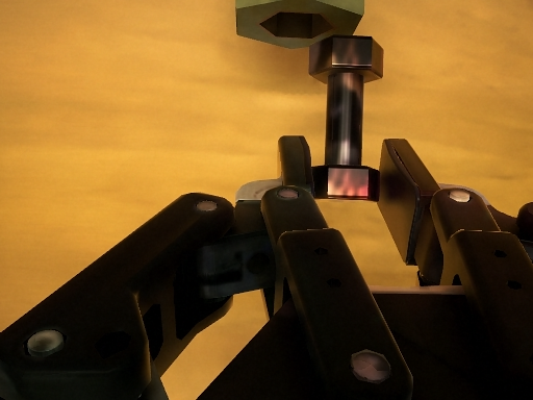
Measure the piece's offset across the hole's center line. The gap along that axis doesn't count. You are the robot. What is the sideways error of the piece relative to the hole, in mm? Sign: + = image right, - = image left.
+15.7 mm
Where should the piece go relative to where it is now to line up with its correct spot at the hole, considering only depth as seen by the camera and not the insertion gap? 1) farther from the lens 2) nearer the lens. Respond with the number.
1
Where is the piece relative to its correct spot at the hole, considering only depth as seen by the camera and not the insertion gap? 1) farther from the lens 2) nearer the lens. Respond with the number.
2
